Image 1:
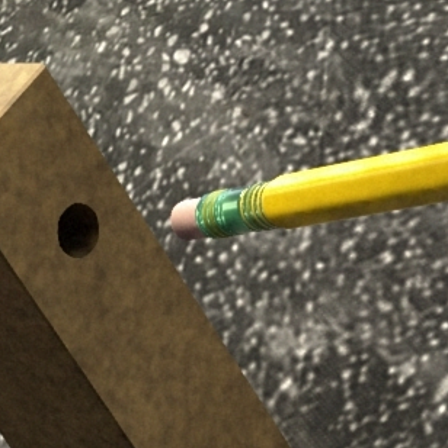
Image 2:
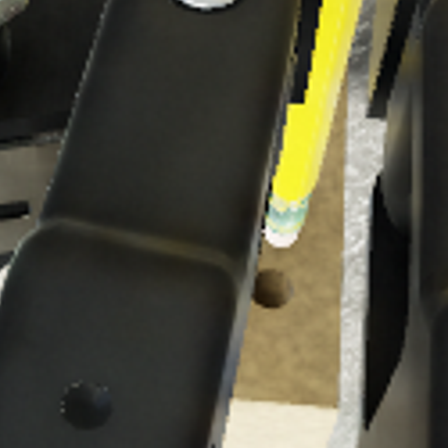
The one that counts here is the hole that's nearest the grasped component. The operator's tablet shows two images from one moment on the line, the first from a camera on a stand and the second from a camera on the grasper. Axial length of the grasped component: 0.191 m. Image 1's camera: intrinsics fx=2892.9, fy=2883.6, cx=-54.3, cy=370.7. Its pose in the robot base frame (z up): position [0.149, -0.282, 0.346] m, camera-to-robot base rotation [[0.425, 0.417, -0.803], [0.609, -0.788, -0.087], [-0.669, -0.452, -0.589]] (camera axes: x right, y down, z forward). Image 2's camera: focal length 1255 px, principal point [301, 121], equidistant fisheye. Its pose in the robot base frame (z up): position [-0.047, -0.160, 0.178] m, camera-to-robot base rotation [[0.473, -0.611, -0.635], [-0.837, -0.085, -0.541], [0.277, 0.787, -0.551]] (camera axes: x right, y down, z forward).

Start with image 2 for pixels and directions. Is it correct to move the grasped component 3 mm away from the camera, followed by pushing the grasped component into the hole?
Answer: No. Swing the grasped component's rear end 11° away from the camera, pivoting on its leading end. Then make that move, and push it straight in.
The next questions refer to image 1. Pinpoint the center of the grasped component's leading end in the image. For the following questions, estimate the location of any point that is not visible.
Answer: [184, 221]
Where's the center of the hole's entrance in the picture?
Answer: [78, 230]
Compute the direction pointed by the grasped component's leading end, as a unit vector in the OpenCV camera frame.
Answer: [-0.53, 0.07, 0.85]
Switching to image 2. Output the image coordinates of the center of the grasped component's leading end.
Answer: [280, 231]
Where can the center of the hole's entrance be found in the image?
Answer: [271, 289]
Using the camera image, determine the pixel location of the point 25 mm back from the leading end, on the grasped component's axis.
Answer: [292, 177]
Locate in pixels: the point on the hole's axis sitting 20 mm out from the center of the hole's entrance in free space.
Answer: [281, 236]
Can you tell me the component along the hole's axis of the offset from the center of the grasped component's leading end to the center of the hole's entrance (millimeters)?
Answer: 26
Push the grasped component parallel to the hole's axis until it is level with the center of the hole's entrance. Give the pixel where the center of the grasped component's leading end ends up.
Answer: [267, 301]
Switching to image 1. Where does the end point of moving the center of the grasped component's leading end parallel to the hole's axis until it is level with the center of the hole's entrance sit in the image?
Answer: [71, 214]
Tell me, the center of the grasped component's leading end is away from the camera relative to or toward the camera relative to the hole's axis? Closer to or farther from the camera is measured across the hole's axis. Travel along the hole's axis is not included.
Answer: toward
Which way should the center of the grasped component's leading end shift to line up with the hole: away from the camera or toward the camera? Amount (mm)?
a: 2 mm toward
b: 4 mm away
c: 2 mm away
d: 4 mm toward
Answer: c
